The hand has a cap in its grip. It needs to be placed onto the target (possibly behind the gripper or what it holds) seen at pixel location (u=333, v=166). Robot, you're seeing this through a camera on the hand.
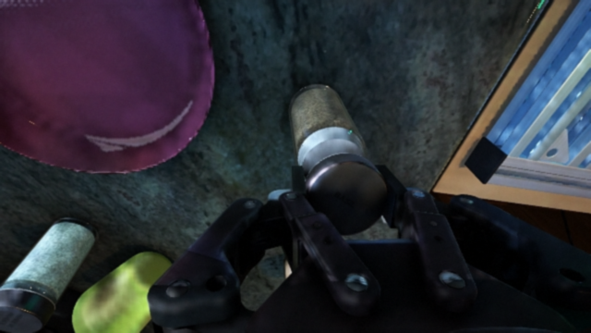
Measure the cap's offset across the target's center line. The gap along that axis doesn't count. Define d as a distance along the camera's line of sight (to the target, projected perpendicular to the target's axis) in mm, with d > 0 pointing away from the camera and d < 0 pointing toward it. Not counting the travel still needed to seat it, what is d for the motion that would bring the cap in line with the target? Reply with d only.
-9
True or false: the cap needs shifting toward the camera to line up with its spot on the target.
True
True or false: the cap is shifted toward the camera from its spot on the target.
False
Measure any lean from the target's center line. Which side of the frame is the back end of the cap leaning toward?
Right
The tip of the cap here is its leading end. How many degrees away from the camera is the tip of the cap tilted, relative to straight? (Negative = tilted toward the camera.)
14°
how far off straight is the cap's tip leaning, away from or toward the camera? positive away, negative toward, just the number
+14°
